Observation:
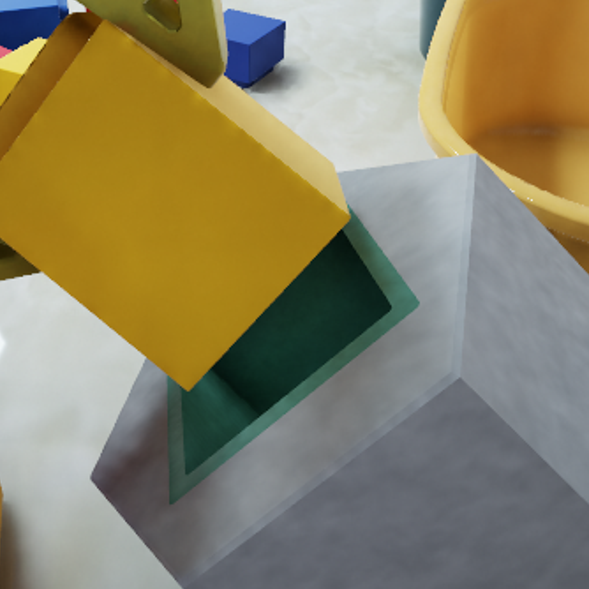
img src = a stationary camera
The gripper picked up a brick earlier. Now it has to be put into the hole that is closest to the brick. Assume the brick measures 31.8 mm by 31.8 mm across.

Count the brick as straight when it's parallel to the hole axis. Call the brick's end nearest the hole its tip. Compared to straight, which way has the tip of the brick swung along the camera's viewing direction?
Toward the camera
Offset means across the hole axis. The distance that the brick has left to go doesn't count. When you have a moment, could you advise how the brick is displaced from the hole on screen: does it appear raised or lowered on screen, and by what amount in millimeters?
Raised, 6.8 mm
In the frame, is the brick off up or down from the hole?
up
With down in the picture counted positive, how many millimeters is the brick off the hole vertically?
-6.8 mm
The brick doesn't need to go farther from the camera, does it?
Yes, it does.
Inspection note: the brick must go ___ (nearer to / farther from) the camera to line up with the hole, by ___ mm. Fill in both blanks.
Farther from, 2.4 mm
